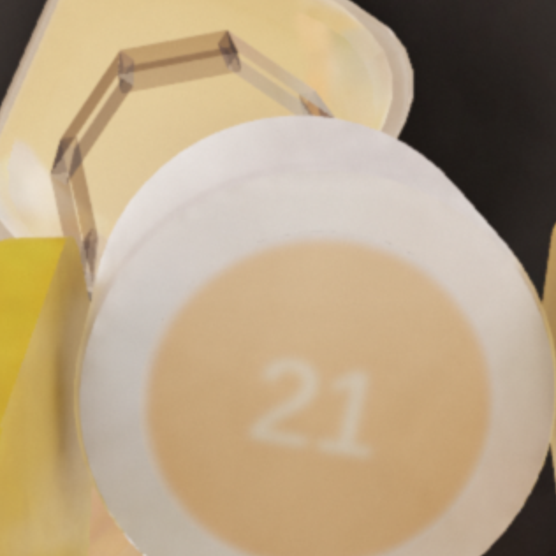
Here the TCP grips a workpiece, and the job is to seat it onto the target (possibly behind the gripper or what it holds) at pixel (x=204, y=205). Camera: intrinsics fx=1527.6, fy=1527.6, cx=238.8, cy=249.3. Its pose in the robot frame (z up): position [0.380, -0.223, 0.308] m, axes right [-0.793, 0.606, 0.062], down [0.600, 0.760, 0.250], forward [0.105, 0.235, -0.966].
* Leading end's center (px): (297, 316)
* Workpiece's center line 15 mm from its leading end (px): (313, 385)
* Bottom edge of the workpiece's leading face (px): (295, 506)
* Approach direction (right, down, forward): [-0.06, -0.25, 0.97]
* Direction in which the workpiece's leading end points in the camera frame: [-0.03, -0.23, 0.97]
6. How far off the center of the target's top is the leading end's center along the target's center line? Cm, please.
Hard to tell when looking along the axis: probably 0.00 to 1.20 cm. A side view would settle it.
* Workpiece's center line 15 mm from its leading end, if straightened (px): (321, 389)
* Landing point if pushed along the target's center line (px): (285, 281)
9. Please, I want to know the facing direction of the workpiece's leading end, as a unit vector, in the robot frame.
[-0.01, 0.03, -1.00]
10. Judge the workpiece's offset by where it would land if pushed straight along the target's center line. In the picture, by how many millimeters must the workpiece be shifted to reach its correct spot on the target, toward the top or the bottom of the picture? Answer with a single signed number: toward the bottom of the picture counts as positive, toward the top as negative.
-5.9 mm
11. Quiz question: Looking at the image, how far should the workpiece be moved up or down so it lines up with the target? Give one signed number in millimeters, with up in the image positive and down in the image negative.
+5.9 mm
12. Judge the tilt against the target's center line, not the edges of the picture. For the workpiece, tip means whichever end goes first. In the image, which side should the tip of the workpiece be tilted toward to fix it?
Left
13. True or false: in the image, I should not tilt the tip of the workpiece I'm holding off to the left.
False
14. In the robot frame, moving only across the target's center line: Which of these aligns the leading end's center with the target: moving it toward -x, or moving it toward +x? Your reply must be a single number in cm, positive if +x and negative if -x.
0.12
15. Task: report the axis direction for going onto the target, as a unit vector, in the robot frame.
[0.00, 0.00, -1.00]
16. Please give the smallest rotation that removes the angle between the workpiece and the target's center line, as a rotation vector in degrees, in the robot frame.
[-2, -1, 0]
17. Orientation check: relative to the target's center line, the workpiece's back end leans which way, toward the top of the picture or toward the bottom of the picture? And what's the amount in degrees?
Up, 1 degree
